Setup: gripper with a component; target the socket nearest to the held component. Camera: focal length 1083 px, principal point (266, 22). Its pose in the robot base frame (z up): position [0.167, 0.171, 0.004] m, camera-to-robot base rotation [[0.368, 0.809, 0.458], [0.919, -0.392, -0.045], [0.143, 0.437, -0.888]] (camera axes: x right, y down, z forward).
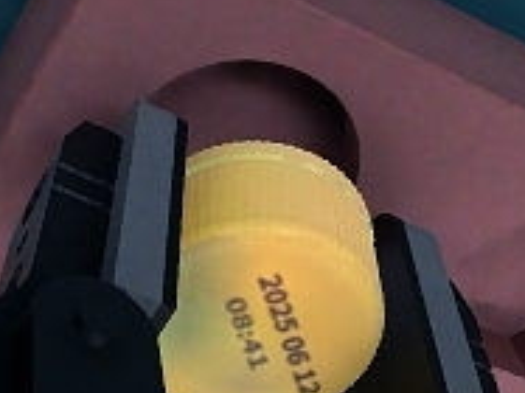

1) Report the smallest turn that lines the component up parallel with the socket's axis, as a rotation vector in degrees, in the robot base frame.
[-6, 2, 0]
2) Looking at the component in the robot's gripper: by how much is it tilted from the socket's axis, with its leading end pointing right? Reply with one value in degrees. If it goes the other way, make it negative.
6
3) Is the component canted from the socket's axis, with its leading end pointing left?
No
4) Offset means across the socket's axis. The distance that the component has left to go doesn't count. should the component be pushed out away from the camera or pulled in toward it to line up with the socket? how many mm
pulled in toward the camera, 2.2 mm
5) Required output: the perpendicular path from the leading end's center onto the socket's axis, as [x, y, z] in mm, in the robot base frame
[-2.1, 0.6, 0.0]
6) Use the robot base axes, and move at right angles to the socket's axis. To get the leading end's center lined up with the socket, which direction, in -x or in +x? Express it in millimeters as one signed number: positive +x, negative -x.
-2.1
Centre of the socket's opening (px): (237, 170)
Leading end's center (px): (251, 240)
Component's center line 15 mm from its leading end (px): (255, 322)
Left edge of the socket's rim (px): (114, 197)
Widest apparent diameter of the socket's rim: 251 px
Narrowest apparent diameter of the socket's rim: 207 px
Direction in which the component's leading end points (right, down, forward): [-0.04, -0.45, 0.89]
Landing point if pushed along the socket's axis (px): (239, 183)
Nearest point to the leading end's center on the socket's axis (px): (249, 227)
